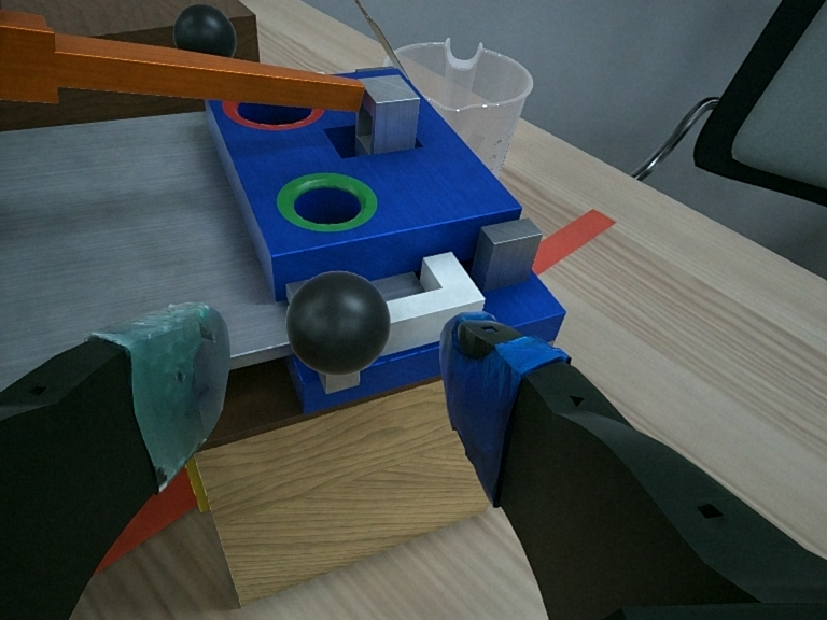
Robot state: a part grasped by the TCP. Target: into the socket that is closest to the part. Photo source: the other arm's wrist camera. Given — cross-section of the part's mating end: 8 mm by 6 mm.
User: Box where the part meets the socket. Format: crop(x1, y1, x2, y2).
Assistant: crop(240, 10, 420, 190)
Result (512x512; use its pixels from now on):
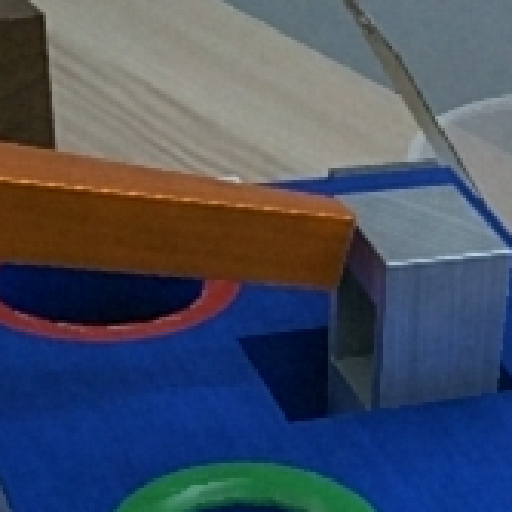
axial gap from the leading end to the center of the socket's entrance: 1.8 mm
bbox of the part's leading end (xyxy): [321, 197, 361, 292]
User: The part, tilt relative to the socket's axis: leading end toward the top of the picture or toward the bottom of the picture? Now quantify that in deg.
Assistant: 9 degrees down
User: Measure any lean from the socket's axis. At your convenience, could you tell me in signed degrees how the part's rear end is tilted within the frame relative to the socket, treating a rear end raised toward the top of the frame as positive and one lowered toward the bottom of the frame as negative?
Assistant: +9°
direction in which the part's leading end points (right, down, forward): [0.82, -0.11, 0.56]
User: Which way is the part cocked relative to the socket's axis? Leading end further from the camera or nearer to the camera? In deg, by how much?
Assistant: 12 degrees further
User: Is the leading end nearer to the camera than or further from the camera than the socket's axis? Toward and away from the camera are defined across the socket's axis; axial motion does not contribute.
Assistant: nearer
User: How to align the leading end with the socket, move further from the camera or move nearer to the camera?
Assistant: further
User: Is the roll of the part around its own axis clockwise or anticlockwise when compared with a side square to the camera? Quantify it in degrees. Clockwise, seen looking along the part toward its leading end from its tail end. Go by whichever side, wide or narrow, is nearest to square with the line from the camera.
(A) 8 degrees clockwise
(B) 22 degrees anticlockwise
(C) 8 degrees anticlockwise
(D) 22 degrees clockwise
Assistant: D
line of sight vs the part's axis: 60 degrees
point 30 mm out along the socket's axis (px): [80, 368]
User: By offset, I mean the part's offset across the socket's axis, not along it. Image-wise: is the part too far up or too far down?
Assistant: Too far up
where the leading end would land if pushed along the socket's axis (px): [356, 243]
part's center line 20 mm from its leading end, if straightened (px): [152, 264]
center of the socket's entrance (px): [356, 334]
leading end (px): [340, 245]
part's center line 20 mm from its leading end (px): [162, 226]
